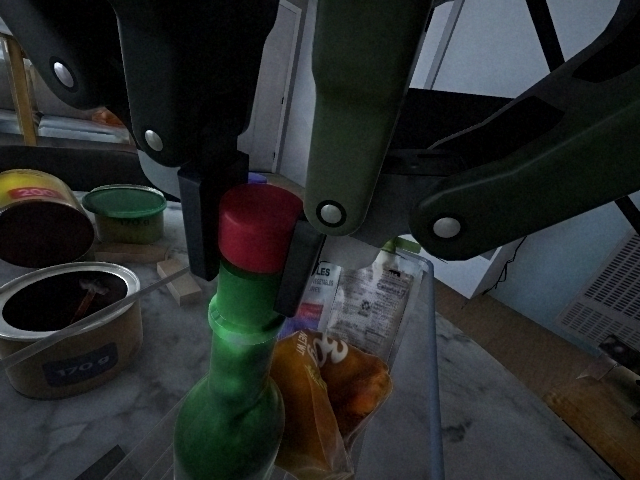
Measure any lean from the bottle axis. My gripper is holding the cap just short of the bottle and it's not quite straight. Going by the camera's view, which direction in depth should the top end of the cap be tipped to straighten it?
Away from the camera
